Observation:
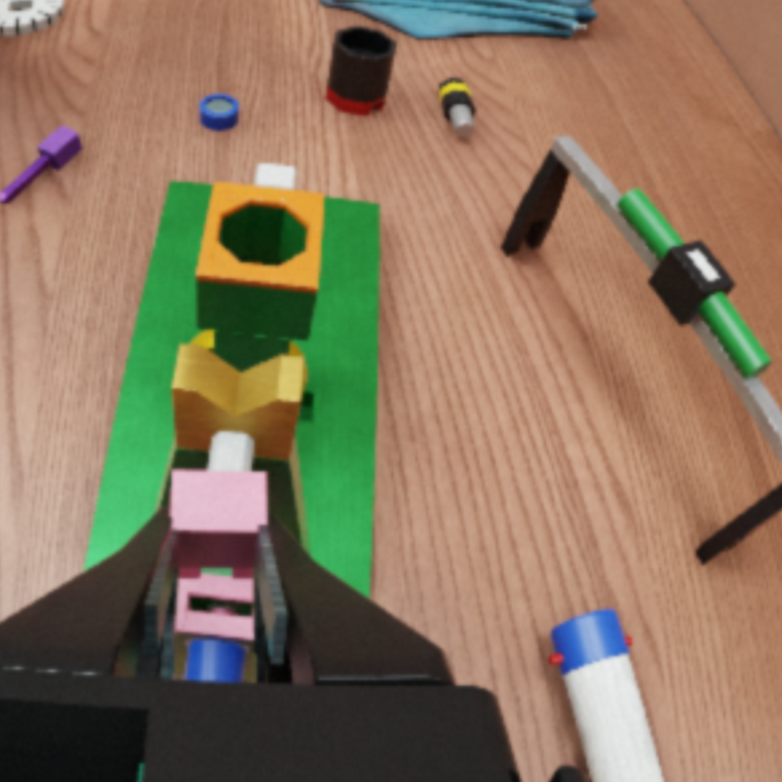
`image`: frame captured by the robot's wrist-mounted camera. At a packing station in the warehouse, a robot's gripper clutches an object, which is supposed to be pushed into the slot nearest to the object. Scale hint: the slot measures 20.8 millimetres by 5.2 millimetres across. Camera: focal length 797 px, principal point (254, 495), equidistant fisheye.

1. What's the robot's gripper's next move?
Turn the object 6.4 deg clockwise, as seen from its tail end. Move the object 1.7 mm right and 6.8 mm to the far side. Then slide it straight in.

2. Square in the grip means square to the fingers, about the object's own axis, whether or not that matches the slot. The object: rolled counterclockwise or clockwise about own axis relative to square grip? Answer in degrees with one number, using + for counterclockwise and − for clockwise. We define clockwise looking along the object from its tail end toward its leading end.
1.4

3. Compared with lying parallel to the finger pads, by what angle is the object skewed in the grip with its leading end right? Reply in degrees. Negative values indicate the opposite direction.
0.1
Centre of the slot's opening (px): (220, 605)
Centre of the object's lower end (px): (216, 574)
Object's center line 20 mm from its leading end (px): (217, 545)
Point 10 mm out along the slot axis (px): (221, 595)
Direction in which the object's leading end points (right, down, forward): [-0.06, 0.43, 0.90]
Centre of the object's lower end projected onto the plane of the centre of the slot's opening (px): (215, 625)
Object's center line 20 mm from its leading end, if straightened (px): (216, 545)
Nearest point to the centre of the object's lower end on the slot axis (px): (223, 549)
